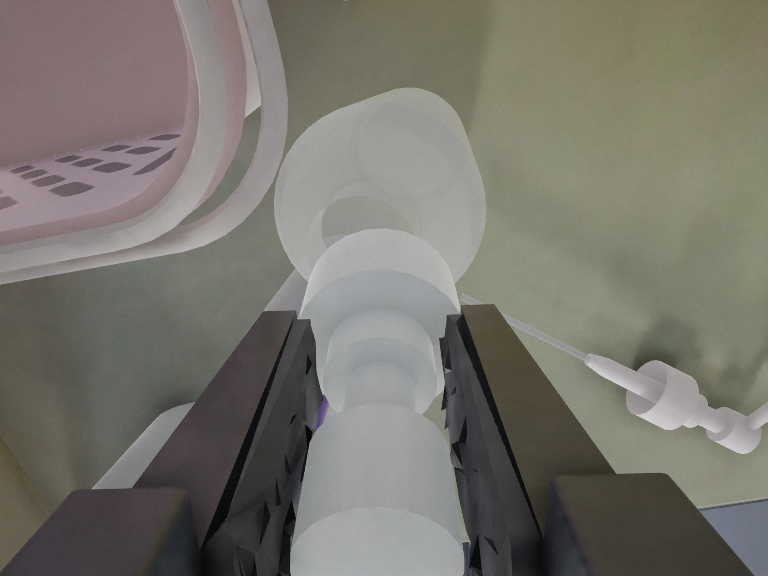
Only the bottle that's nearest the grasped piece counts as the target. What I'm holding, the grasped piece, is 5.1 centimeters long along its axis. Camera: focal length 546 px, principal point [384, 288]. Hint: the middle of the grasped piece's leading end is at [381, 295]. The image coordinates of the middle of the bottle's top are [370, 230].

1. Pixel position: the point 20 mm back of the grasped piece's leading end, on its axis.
[379, 369]

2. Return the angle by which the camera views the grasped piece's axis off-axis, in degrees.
31

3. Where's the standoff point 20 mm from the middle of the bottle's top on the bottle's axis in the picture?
[355, 264]

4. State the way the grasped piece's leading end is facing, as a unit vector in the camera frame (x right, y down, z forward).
[0.01, -0.50, 0.87]

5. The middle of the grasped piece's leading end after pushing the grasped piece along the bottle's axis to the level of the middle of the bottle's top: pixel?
[389, 265]

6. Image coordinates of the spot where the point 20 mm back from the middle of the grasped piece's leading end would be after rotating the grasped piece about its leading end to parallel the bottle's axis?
[365, 351]

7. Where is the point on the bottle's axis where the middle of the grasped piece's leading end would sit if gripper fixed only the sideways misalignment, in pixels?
[359, 255]

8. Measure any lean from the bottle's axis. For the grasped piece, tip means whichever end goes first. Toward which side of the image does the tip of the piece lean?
Left

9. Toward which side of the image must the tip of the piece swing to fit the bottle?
Right

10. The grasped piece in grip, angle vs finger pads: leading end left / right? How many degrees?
1 degree right

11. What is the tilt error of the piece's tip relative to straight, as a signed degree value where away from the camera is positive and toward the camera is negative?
-6°

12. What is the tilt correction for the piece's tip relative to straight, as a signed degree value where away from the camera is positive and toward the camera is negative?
+6°

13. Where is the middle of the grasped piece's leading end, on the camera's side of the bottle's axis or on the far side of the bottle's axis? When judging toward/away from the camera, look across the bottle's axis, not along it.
far side

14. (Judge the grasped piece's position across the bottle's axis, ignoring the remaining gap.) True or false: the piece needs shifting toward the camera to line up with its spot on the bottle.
True
